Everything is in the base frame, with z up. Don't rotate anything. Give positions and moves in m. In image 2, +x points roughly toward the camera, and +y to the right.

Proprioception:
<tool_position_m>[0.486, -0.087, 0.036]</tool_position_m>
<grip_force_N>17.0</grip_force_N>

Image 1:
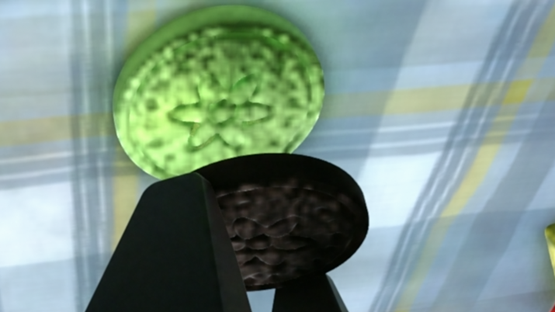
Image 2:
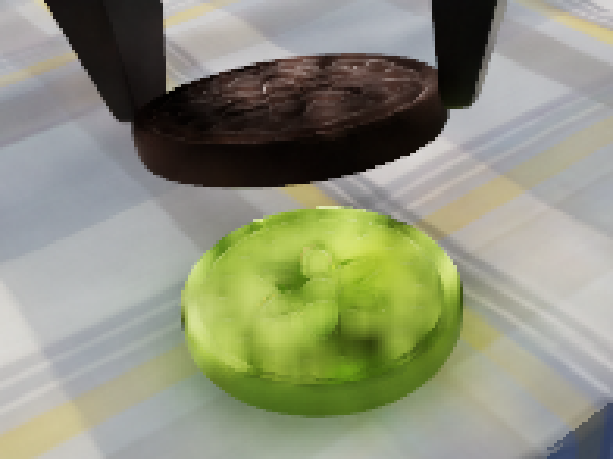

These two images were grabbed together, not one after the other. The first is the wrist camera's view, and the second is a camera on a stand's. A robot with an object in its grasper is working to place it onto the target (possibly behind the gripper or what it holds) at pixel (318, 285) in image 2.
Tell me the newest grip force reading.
17.0 N

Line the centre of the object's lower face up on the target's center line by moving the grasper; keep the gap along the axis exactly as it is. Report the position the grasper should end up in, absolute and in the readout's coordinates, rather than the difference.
[0.488, -0.084, 0.036]

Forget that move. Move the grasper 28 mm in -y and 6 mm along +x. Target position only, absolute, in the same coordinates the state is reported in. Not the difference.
[0.492, -0.115, 0.036]
